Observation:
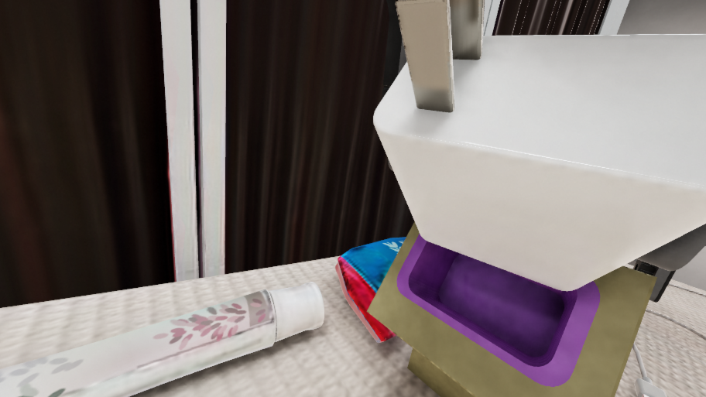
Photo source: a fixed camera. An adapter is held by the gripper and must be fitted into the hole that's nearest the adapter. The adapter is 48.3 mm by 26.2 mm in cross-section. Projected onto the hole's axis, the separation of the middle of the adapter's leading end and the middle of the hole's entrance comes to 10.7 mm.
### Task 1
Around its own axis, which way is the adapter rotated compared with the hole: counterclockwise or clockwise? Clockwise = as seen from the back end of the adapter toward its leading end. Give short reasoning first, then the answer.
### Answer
Across its leading end, its midline runs from (429, 205) to (589, 254)
Matched to the hole, that would run from (432, 199) to (587, 262)
So it's rolled about 6° counterclockwise
=> counterclockwise

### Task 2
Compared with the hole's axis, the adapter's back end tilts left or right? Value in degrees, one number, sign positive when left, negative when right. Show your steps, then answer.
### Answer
Leading end at (498, 226)
50 mm back along its center line: (538, 82)
If it were straight, that would be at (461, 112)
The difference has a component of 81.0 px right
At about 7.51 px/mm, that's 81.0 / 7.51 = 10.8 mm
Its back end leans asin(10.8 / 50) = 12° that way, so its leading end points left
=> -12

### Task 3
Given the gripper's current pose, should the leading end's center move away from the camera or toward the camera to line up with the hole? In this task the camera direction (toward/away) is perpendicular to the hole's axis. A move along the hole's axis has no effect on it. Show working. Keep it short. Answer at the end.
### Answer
Leading end at (498, 226), hole at (479, 285)
Gap along the axis ≈ 10.7 mm
Pushed straight in, it lands at (502, 237)
Its miss has a component of 33.8 px away from the camera
Scale that way ≈ 2.93 px/mm
Offset = 33.8 / 2.93 = 11.5 mm
=> toward

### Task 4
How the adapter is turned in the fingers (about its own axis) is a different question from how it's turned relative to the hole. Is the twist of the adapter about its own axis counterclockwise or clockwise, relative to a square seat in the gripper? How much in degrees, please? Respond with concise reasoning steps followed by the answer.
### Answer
Across its leading end, its midline runs from (429, 205) to (589, 254)
Square in the fingers, that would run from (431, 200) to (587, 261)
So it's rolled about 6° counterclockwise
=> counterclockwise, 6°

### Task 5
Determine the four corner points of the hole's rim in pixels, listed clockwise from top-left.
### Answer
(435, 224), (583, 282), (545, 376), (403, 287)

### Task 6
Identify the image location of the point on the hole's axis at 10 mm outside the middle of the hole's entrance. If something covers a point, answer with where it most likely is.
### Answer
(473, 280)

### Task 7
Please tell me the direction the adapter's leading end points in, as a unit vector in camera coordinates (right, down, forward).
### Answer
[0.26, 0.45, 0.86]
